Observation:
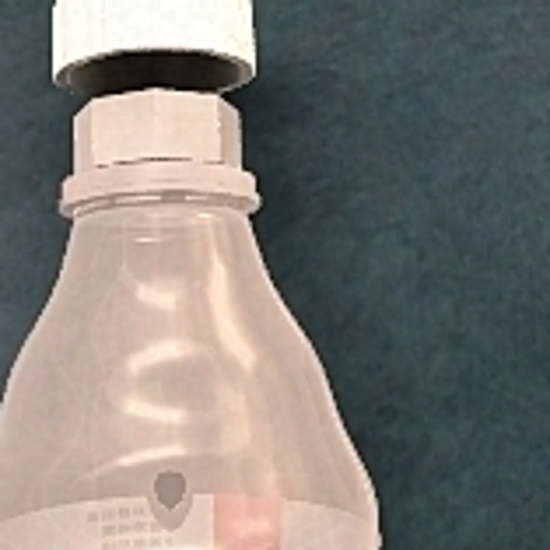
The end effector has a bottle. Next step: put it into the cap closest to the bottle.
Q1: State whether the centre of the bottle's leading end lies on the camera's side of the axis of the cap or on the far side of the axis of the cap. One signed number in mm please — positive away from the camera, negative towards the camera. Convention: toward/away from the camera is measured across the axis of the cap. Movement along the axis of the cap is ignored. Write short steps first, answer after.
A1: Leading end at (156,113), cap at (154,76)
Gap along the axis ≈ 5.5 mm
Pushed straight in, it lands at (155,81)
Its miss has a component of 4.8 px away from the camera
Scale that way ≈ 1.67 px/mm
Offset = 4.8 / 1.67 = 2.9 mm
Answer: +2.9
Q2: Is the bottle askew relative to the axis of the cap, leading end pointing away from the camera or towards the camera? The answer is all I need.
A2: Away
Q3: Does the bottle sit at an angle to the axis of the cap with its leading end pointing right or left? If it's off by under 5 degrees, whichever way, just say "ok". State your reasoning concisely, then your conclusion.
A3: Leading end at (156,113)
50 mm back along its center line: (165,419)
If it were straight, that would be at (166,417)
The difference has a component of 1.5 px left
At about 6.17 px/mm, that's 1.5 / 6.17 = 0.2 mm
Its tail end leans asin(0.2 / 50) = 0° that way
Answer: ok
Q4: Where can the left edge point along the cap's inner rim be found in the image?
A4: (66,81)
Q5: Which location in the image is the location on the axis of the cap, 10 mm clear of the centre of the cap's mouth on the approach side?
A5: (156,136)
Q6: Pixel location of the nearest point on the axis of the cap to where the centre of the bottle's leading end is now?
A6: (155,109)
